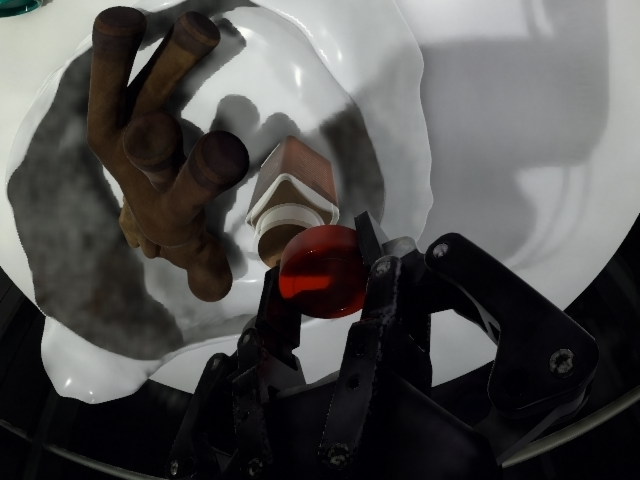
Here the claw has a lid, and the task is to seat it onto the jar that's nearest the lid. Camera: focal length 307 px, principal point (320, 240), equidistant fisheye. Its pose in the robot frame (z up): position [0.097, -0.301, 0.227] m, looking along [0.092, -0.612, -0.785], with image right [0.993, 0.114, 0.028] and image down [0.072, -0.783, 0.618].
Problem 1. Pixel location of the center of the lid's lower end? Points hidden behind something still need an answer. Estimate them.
(328, 264)
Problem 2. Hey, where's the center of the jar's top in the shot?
(289, 250)
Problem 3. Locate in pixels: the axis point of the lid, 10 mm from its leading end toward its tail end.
(329, 279)
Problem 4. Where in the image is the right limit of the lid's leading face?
(375, 264)
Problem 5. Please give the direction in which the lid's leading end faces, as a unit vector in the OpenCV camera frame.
[-0.02, -0.57, 0.82]
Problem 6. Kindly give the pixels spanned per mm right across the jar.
2.0
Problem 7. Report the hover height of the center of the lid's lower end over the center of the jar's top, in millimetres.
14.3 mm
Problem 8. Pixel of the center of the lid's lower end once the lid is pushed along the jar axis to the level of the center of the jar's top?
(326, 245)
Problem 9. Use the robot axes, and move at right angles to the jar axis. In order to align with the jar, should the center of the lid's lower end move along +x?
No
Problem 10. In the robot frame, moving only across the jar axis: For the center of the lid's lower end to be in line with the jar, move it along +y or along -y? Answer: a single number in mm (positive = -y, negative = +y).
5.3
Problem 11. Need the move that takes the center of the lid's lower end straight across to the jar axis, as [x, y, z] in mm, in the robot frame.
[-18.4, -5.3, 0.0]
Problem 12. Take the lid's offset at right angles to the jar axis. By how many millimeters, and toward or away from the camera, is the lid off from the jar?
3.7 mm toward the camera.
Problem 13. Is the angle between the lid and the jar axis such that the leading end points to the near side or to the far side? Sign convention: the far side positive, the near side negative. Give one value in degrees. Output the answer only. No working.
3
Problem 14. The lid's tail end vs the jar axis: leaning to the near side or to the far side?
Near side
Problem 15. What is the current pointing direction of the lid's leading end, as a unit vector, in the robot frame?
[0.02, -0.05, -1.00]
